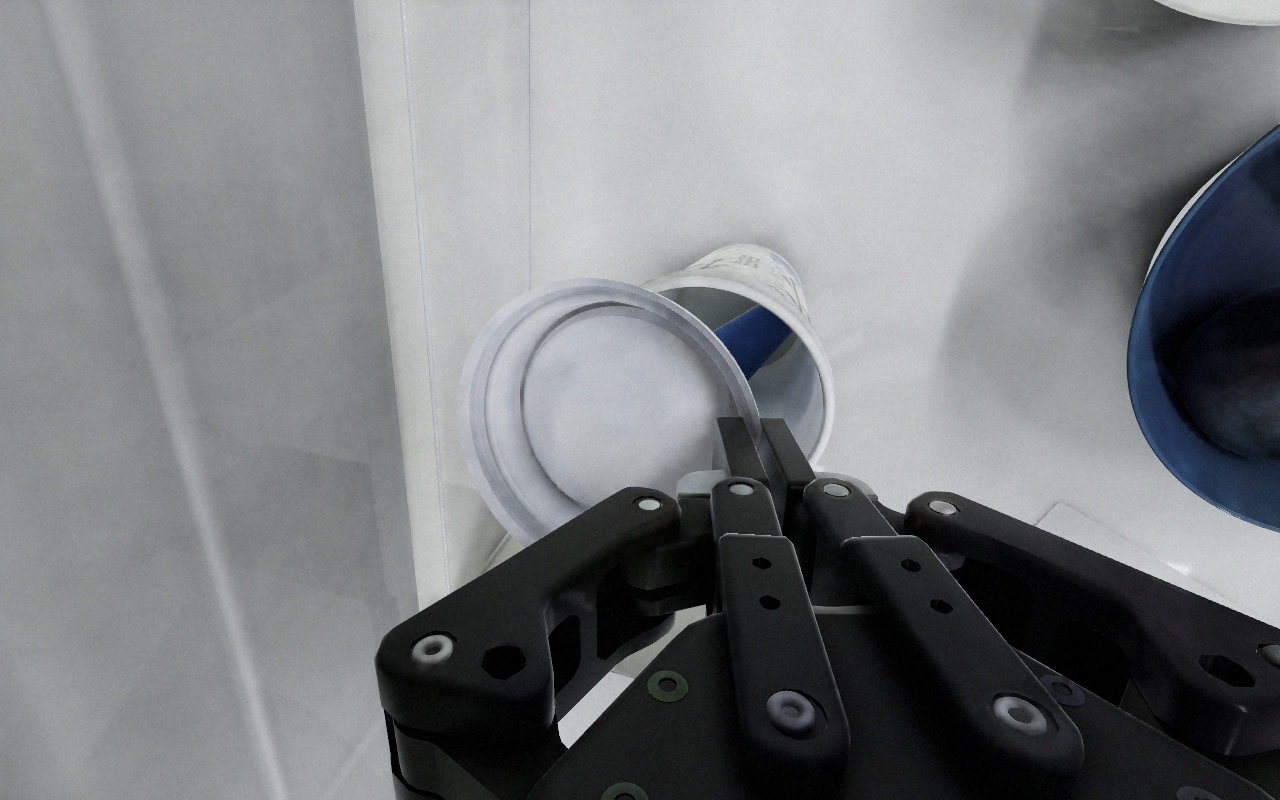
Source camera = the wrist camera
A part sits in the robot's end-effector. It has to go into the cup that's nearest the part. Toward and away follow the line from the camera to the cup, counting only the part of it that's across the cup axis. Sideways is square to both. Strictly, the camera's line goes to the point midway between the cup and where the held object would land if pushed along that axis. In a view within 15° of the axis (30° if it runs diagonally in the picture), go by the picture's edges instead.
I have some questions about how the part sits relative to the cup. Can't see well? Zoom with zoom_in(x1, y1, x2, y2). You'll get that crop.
zoom_in(380, 110, 970, 700)
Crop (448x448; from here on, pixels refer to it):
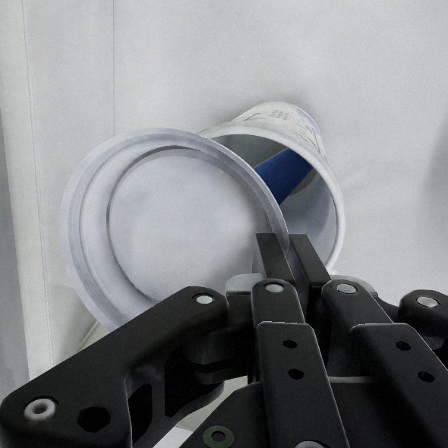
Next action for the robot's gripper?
Tilt the part's back end 7.3 deg to the right and 4.0 deg further from the camera, pivoting on its leading end. Shift the part 19.2 mm to the right. Then push it straight in.
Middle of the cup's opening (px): (243, 222)
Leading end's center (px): (186, 235)
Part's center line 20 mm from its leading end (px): (166, 254)
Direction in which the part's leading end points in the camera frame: [0.34, -0.30, 0.89]
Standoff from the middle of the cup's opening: 35.2 mm
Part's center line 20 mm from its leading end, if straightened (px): (170, 260)
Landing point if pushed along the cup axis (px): (207, 201)
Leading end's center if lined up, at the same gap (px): (227, 260)
